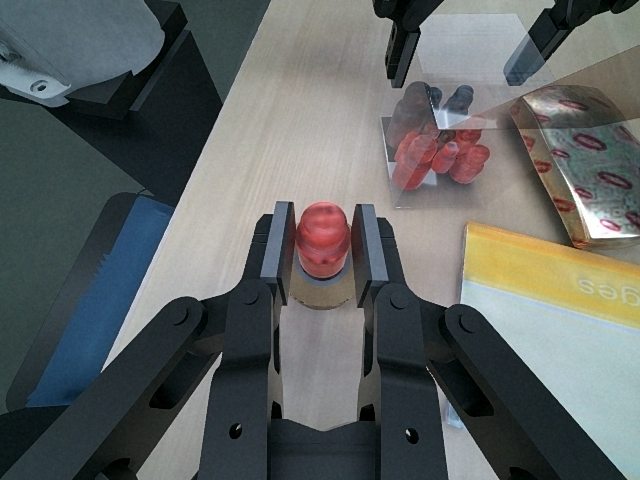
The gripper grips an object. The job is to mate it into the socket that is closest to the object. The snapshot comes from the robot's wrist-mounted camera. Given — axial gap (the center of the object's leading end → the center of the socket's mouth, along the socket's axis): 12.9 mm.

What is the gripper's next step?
Shift the object 1.7 mm away from the camera. Then push it straight in.
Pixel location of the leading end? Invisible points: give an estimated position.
(322, 255)
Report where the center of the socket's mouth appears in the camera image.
(322, 258)
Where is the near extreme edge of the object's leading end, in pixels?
(321, 278)
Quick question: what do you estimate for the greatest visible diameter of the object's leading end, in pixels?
46 px
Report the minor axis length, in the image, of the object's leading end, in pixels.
44 px
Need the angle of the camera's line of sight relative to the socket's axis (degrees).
15.8°
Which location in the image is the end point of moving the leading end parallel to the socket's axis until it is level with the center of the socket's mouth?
(322, 260)
